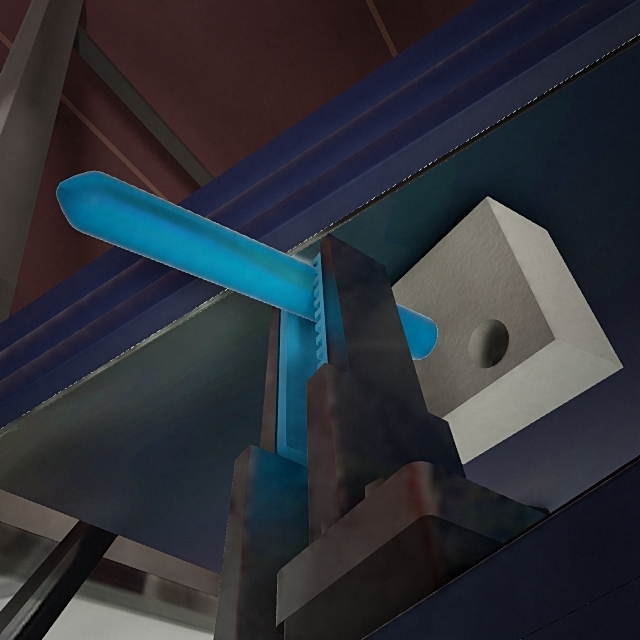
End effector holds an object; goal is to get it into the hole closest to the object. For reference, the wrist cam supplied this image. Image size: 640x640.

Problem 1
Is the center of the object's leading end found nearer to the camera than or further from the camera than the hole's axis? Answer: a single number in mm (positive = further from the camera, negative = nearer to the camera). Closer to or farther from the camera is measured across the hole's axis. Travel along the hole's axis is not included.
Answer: +2.7

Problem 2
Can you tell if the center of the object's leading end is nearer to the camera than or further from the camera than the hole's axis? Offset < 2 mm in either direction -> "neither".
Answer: further

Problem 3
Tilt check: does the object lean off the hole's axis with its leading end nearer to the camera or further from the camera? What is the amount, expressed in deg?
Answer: further, 0.9°

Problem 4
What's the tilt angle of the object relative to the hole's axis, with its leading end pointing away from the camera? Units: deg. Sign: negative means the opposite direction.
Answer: +0.9
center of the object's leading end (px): (421, 338)
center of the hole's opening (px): (487, 343)
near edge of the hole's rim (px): (506, 350)
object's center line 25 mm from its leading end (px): (350, 309)
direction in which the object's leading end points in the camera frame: [0.79, 0.31, 0.53]
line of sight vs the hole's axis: 43.2°
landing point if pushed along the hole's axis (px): (474, 357)
